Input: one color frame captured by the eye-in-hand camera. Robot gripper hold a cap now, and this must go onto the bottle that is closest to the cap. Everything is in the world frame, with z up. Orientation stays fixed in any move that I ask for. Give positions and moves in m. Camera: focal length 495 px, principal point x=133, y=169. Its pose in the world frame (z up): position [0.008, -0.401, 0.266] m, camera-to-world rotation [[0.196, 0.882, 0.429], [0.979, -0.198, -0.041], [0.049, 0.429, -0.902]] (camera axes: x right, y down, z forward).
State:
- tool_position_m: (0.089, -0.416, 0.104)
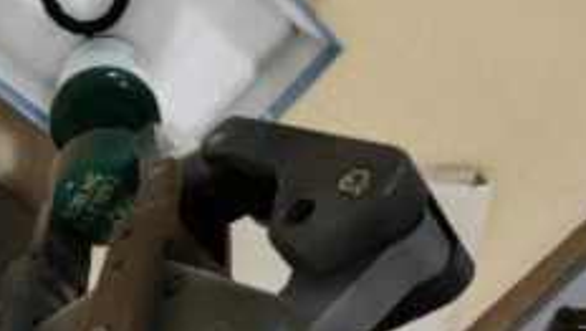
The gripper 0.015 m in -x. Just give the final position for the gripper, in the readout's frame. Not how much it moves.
(0.074, -0.416, 0.104)
